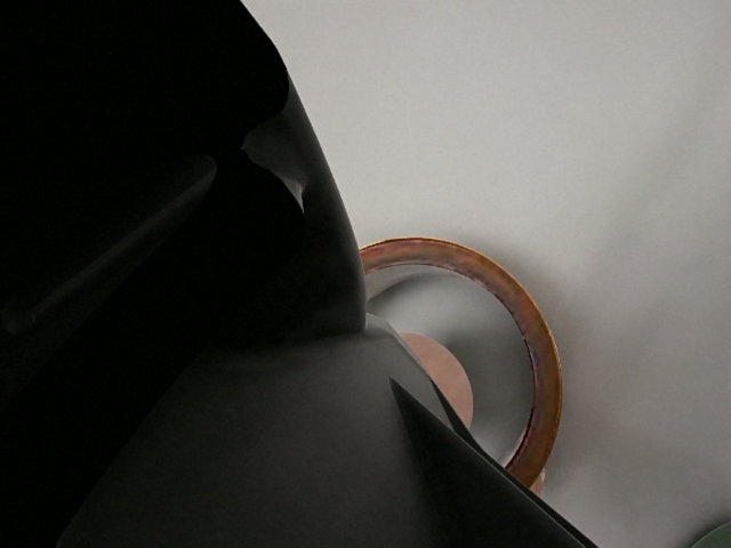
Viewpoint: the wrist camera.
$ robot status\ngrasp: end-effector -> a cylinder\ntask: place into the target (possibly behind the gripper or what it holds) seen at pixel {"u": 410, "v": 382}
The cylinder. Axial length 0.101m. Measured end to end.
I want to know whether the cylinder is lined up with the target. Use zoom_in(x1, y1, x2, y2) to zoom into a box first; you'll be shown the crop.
zoom_in(190, 108, 630, 548)
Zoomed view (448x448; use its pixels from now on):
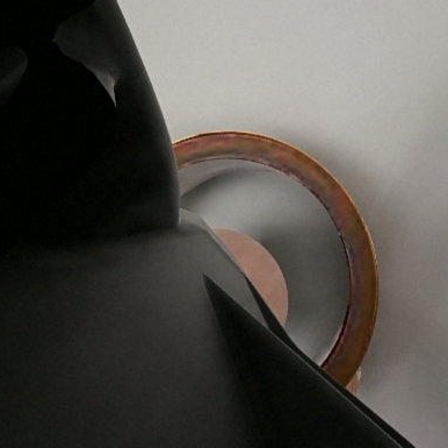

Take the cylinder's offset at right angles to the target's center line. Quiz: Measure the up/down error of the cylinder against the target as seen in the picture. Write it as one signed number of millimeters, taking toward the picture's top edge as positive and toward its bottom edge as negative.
-5.4 mm

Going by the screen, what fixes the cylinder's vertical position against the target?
Bring it higher

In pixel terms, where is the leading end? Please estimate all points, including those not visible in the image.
(218, 297)

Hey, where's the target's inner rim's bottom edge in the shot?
(225, 407)

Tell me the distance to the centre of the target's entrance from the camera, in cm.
17.7 cm

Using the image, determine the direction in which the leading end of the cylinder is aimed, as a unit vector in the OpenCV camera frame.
[0.29, 0.09, 0.95]

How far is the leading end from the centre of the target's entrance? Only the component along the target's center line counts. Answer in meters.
Unclear from nearly end-on: about 0.0000 to 0.0070 m. A side view would settle it.

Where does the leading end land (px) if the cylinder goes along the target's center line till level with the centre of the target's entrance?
(220, 296)
